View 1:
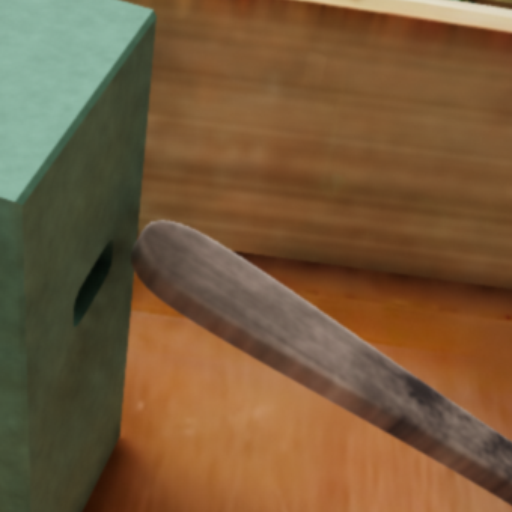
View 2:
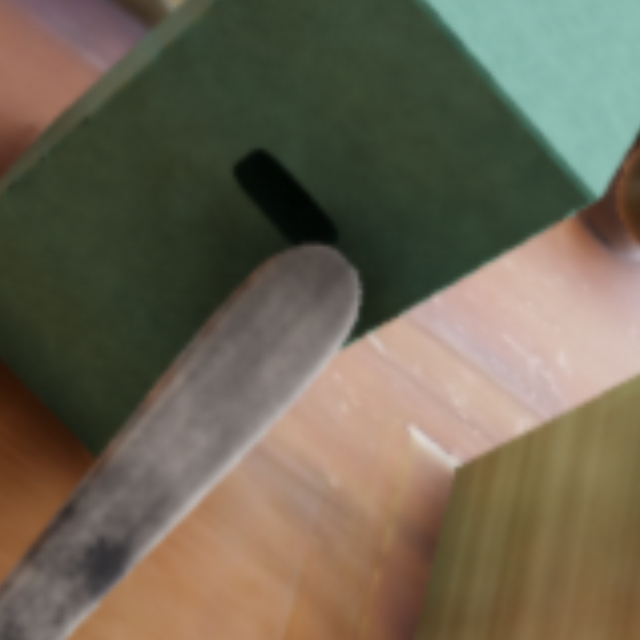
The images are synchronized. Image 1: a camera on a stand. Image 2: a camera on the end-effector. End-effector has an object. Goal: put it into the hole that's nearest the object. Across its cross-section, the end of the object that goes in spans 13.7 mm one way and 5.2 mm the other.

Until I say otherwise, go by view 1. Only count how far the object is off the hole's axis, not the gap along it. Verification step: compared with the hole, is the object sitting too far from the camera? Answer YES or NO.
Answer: YES
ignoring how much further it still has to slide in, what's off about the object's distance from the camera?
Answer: it's too far
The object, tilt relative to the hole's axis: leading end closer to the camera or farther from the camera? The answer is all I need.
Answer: closer
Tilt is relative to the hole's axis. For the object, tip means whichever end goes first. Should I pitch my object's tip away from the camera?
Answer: Yes.
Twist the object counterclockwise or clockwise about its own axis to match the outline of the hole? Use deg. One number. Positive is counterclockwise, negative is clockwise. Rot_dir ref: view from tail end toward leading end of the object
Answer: -1
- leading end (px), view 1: [137, 238]
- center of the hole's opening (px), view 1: [93, 282]
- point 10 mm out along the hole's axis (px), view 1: [160, 303]
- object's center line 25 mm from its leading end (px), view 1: [283, 330]
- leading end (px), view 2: [337, 262]
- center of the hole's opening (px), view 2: [285, 203]
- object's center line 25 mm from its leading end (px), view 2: [207, 410]
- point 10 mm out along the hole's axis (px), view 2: [251, 248]
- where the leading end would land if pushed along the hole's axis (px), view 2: [348, 247]
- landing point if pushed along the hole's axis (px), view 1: [116, 232]
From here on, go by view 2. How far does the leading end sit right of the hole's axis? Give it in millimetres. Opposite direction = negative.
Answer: 9.1
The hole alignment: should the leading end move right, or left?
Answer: left
